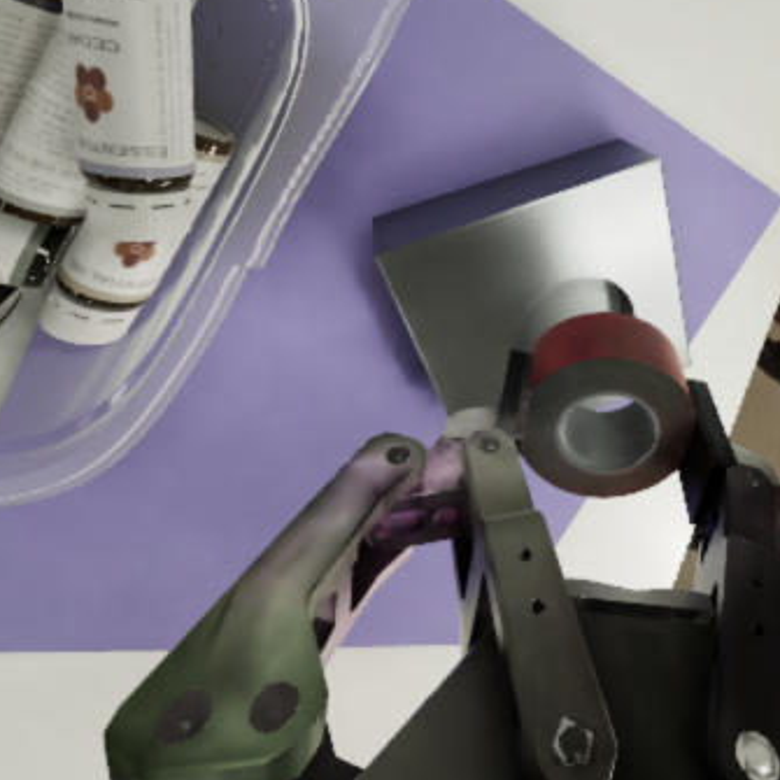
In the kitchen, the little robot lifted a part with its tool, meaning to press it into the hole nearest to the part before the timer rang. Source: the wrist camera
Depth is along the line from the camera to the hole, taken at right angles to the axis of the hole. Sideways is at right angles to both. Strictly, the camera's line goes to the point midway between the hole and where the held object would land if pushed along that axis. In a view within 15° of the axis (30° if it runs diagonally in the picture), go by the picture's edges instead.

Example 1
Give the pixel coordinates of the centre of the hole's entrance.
(577, 334)

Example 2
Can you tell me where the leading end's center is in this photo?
(602, 379)

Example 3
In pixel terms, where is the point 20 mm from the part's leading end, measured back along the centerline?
(605, 422)

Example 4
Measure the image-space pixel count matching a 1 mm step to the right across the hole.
2.5

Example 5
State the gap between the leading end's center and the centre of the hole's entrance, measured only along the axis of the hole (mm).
43.0 mm

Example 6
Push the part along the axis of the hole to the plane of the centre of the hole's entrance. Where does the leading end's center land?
(560, 314)

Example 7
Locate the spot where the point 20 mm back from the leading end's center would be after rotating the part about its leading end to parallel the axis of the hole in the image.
(628, 419)

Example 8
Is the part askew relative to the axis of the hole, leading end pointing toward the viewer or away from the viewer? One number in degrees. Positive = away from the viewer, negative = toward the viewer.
+9

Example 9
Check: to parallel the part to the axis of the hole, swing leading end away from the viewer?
no

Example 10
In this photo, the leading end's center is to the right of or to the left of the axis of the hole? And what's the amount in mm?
left, 1.2 mm

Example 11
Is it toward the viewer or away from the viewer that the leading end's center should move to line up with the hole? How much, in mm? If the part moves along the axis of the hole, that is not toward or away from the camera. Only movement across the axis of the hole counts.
away, 12.8 mm

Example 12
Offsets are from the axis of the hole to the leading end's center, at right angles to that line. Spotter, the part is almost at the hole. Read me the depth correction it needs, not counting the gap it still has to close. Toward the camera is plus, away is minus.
-12.8 mm

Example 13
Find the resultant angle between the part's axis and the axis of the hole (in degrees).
20°

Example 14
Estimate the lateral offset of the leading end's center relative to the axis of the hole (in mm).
12.8 mm
